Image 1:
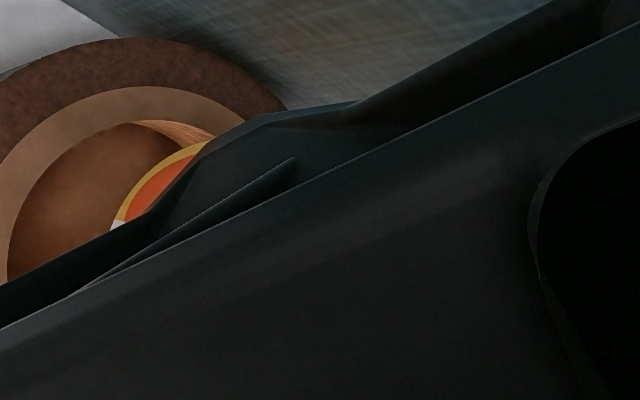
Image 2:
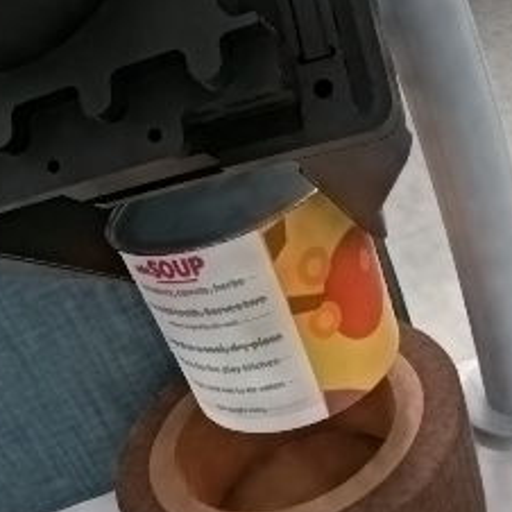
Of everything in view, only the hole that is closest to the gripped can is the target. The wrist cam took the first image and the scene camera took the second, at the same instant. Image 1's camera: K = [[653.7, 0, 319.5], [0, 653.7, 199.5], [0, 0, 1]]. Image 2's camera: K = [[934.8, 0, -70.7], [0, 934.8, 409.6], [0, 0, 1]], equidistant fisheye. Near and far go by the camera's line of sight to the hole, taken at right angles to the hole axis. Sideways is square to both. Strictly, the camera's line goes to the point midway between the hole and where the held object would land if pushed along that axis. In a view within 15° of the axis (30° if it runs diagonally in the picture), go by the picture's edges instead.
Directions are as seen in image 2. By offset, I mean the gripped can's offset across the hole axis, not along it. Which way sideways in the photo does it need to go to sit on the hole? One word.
left
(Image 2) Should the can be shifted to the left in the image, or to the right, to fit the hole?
It should be shifted to the left.
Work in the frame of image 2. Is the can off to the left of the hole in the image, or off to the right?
It's off to the right.
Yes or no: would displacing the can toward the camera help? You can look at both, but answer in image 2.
Yes
